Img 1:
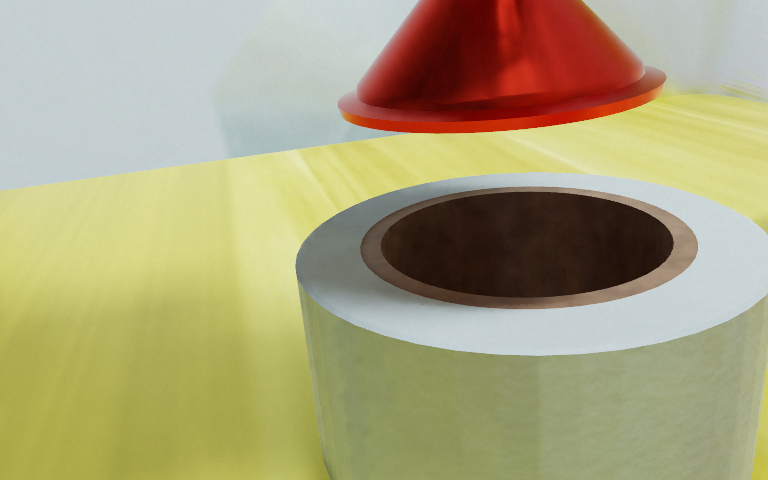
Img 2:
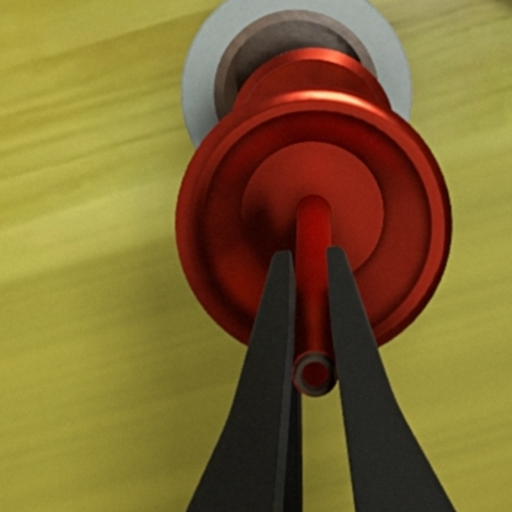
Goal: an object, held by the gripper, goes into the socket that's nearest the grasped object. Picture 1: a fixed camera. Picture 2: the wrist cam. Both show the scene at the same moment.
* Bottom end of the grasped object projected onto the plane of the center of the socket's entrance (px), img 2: (312, 106)
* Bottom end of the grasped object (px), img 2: (312, 129)
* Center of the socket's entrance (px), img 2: (296, 92)
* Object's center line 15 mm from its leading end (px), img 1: (492, 18)
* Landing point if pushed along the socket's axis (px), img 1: (499, 248)
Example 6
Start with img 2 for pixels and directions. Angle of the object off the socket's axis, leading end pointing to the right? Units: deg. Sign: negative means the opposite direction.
-1
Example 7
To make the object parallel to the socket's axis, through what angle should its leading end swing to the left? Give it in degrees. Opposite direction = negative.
-1
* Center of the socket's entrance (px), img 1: (521, 234)
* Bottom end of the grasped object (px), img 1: (495, 94)
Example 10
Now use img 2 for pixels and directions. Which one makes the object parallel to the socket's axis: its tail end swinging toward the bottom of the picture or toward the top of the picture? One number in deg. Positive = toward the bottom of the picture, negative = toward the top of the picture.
-1
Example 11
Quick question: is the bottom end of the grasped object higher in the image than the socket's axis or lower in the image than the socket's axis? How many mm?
Lower, 6.0 mm
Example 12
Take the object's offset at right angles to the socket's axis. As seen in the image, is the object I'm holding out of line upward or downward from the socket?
downward
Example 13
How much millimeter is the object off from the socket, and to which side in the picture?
7.6 mm to the right
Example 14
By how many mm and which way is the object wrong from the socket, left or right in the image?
7.6 mm right
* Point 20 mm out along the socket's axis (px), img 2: (294, 104)
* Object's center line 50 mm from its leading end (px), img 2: (313, 183)
